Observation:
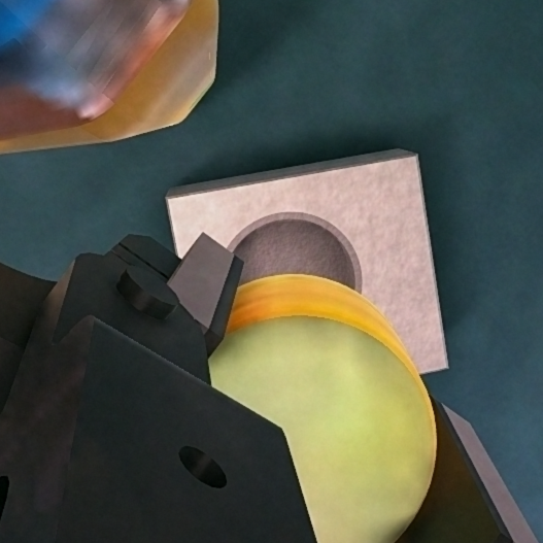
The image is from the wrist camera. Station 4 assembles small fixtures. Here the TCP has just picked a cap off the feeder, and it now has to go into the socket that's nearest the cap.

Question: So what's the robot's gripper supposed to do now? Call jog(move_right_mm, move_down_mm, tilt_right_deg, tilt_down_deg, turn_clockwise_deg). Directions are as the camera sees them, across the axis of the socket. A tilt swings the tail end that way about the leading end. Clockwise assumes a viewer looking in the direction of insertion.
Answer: jog(9.7, 9.6, 4, 1, 0)

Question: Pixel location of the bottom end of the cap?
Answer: [291, 390]

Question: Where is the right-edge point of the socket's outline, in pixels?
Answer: [355, 282]

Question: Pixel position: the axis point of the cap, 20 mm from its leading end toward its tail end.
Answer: [297, 452]

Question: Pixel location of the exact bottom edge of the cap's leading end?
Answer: [292, 505]

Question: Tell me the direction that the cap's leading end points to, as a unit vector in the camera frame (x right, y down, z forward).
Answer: [-0.09, -0.08, 0.99]

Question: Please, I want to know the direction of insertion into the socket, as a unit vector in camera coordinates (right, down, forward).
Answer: [-0.16, -0.10, 0.98]

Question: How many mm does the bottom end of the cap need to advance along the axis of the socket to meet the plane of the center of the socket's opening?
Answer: Unclear when looking along the axis: probably 93 to 116 mm. A look from the side would help.

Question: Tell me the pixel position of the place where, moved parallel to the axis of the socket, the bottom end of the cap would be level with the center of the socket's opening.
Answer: [252, 249]

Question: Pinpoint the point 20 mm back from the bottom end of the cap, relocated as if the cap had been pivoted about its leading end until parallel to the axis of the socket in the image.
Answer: [309, 455]

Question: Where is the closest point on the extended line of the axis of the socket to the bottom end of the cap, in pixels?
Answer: [362, 454]
